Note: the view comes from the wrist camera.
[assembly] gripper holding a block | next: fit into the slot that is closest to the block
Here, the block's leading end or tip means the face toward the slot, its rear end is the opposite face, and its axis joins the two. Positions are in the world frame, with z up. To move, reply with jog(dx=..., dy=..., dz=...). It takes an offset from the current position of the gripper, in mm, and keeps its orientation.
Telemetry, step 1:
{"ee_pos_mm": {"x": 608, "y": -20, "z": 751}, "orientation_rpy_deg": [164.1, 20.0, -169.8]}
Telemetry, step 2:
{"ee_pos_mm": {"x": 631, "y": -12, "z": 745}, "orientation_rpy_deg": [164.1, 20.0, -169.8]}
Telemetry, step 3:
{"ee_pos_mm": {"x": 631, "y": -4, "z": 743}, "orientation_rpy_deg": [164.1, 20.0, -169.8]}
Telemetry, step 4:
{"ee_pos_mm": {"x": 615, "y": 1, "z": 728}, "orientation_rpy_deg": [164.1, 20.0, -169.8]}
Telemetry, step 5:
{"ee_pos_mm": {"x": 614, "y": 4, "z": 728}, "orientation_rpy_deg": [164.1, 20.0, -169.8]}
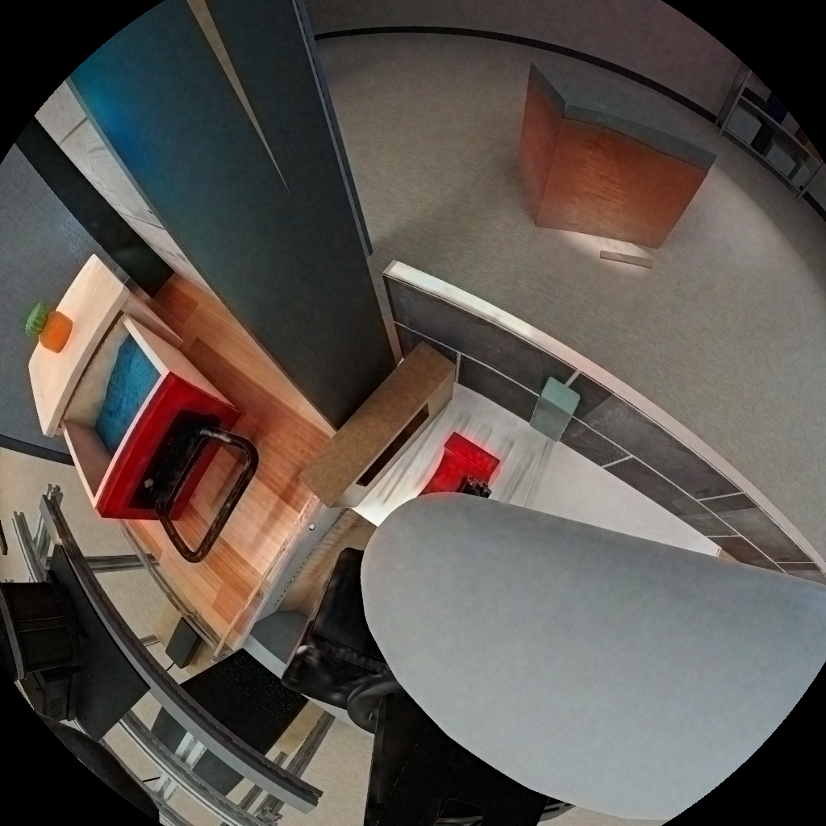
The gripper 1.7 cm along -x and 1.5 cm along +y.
jog(dx=-17, dy=15, dz=0)
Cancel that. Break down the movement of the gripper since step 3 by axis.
{"x": -17, "y": 8, "z": -15}
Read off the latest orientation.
[164.1, 20.0, -169.8]
